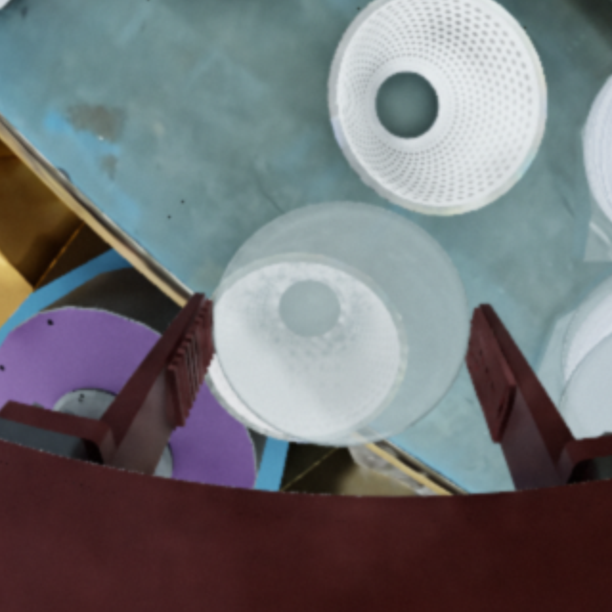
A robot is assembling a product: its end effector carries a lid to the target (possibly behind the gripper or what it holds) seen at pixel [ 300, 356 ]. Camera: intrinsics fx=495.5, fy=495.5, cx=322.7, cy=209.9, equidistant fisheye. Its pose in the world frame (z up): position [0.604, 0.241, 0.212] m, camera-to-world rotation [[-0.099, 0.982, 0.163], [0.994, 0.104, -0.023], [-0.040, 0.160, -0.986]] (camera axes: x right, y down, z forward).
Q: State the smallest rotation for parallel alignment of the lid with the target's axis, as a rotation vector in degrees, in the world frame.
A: [-1, 6, 0]
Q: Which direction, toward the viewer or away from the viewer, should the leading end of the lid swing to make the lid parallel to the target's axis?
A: Toward
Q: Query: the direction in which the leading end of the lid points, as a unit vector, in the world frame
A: [0.10, 0.01, -1.00]
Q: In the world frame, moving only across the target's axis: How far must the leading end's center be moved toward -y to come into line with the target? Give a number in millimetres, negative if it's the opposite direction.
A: +13
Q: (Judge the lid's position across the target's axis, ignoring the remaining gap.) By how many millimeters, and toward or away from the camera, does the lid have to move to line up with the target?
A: 16 mm away from the camera.
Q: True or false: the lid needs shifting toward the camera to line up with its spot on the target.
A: False
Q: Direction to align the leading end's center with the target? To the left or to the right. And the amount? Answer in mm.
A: Left, 13 mm
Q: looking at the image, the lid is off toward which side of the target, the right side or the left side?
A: the right side
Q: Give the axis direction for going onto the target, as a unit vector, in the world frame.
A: [0.00, 0.00, -1.00]
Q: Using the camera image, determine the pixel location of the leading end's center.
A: (341, 331)
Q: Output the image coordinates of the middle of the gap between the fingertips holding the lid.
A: (341, 331)
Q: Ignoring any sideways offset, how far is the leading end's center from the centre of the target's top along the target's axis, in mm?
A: 11 mm
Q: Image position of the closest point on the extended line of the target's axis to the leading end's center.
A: (297, 370)
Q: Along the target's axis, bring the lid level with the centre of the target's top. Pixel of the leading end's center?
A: (341, 319)
